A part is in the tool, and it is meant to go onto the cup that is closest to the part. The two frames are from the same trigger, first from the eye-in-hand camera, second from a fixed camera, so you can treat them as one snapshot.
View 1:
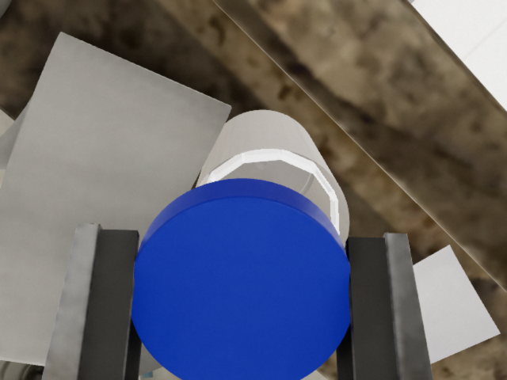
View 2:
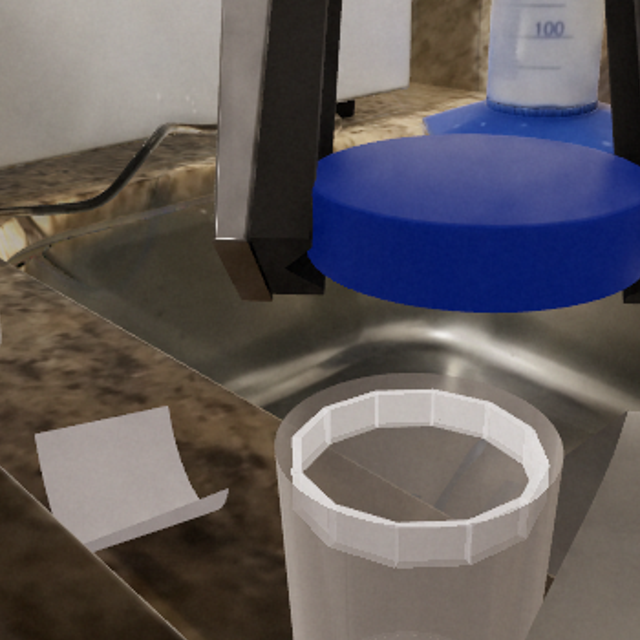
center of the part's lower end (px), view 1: [242, 278]
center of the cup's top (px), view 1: [268, 223]
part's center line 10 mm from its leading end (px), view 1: [242, 302]
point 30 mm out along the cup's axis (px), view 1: [273, 278]
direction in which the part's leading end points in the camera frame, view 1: [-0.02, -0.35, 0.94]
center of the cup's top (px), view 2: [417, 450]
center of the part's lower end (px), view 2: [473, 244]
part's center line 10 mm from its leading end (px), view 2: [477, 173]
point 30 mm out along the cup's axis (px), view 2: [420, 268]
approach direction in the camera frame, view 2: [0.01, 0.92, 0.38]
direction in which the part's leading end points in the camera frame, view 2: [0.01, 0.92, 0.39]
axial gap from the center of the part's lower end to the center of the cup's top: 34.4 mm
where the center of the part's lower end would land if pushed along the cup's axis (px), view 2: [464, 459]
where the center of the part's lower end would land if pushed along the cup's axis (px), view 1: [241, 215]

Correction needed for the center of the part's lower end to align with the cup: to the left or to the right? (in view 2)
left

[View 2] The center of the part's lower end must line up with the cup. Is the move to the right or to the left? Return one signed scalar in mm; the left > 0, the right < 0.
+7.2

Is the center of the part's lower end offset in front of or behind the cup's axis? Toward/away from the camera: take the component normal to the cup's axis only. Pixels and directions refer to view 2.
in front

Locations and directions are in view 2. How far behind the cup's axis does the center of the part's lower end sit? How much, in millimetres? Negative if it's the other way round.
-2.0

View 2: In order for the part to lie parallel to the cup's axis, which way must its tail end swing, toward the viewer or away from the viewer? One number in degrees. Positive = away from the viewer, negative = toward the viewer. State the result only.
0
